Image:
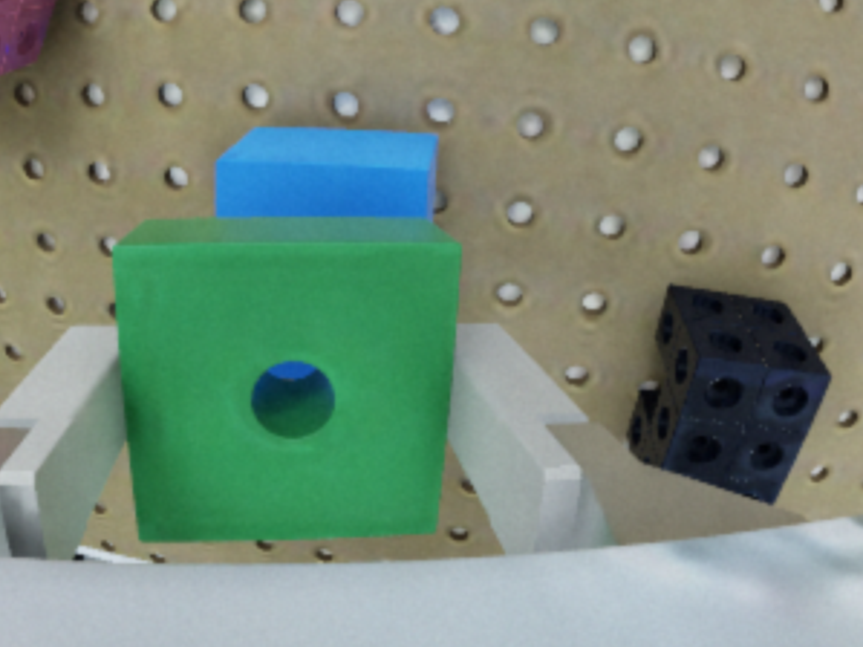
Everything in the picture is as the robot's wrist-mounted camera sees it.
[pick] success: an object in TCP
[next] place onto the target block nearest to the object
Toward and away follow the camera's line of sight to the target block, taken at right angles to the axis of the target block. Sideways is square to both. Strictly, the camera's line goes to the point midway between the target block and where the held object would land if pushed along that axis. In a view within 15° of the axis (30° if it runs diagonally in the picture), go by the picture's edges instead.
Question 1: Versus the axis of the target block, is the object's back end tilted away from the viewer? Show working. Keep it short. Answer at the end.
Leading end at [286, 351]
30 mm back along its center line: [287, 403]
If it were straight, that would be at [245, 433]
The difference has a component of 38.5 px toward the viewer
At about 4.0 px/mm, that's 38.5 / 4.0 = 9.6 mm
Its back end leans asin(9.6 / 30) = 19° that way, so its leading end points away from the viewer
Answer: no

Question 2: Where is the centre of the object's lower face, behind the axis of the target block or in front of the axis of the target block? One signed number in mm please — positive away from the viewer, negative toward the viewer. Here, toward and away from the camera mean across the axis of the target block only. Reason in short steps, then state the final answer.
Leading end at [286, 351], target block at [311, 282]
Gap along the axis ≈ 25.5 mm
Pushed straight on, it lands at [311, 298]
Its miss has a component of 14.6 px away from the viewer
Scale that way ≈ 3.42 px/mm
Offset = 14.6 / 3.42 = 4.3 mm
Answer: 4.3
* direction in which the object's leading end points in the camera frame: [-0.04, -0.34, 0.94]
